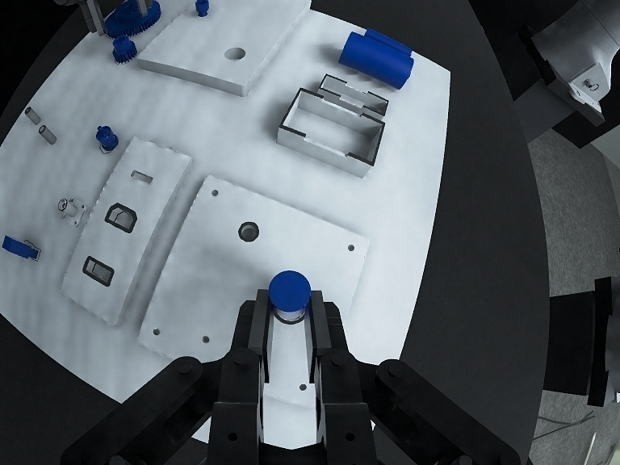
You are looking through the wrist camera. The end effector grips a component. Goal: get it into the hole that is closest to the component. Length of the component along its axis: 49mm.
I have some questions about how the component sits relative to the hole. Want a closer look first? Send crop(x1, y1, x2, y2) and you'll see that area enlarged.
crop(240, 240, 340, 340)
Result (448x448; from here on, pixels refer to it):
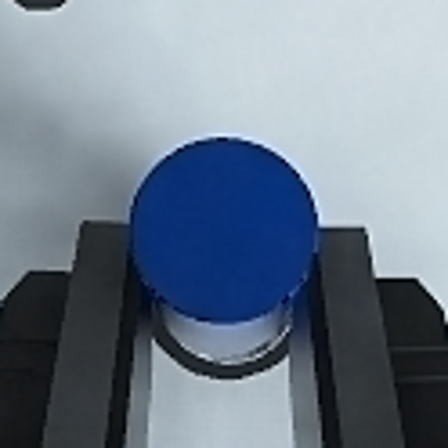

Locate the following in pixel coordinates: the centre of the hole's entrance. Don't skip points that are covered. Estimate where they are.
[228, 296]

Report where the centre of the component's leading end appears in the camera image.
[221, 291]

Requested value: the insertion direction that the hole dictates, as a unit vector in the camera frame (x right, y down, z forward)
[-0.18, 0.25, 0.95]

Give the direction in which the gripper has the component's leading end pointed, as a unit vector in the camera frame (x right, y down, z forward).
[-0.07, 0.35, 0.93]

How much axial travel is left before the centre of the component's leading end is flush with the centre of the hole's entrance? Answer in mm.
Hard to tell from nearly end-on: probably 0 to 15 mm. A look from the side would help.

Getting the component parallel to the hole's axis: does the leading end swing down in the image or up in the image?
up

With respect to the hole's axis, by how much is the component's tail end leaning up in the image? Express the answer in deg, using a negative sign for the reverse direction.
6

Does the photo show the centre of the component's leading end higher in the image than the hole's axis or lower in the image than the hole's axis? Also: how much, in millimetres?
0 mm

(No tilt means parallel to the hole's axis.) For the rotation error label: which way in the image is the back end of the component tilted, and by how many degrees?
Left, 6°
